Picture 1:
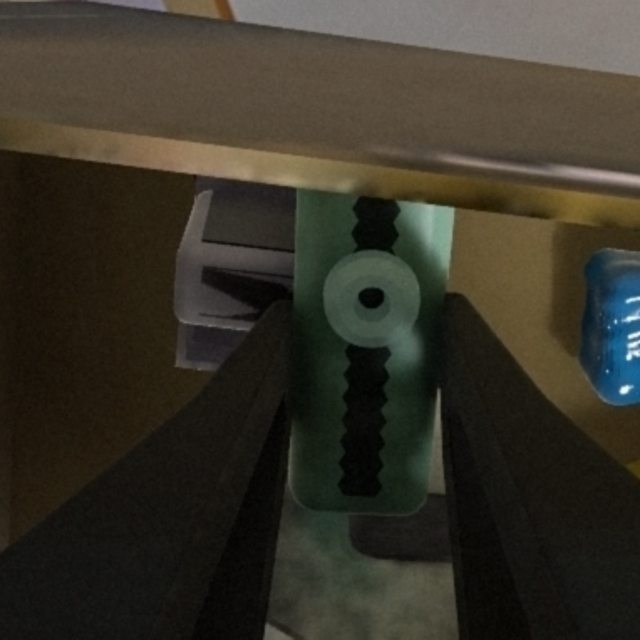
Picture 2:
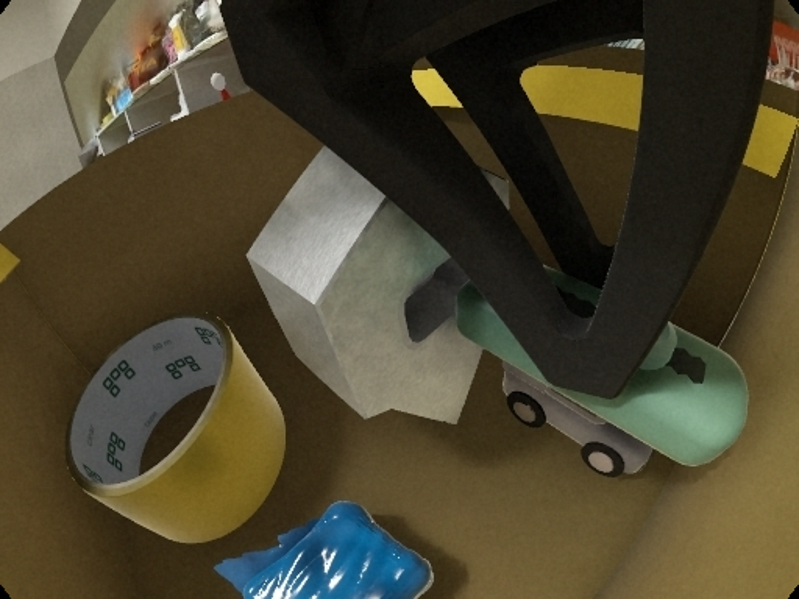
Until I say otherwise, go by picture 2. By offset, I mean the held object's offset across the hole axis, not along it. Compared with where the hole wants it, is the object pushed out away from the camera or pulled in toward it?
Pushed out

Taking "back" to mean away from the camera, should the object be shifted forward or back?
forward

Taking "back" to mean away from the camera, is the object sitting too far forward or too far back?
too far back

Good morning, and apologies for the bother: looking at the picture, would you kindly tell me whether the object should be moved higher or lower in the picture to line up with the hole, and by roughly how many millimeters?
Lower, by 4 mm

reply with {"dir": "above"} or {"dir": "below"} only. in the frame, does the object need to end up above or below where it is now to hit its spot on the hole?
{"dir": "below"}

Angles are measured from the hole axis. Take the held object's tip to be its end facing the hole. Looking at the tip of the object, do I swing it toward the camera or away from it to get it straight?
Away

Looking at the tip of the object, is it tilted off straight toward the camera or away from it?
Toward

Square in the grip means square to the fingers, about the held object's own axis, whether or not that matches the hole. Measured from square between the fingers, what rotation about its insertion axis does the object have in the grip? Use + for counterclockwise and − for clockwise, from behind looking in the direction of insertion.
2°

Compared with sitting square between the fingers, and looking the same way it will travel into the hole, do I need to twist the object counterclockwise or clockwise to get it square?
clockwise

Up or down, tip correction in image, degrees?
Down 3°

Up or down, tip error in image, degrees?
Up 3°

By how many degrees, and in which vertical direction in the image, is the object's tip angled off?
3° up
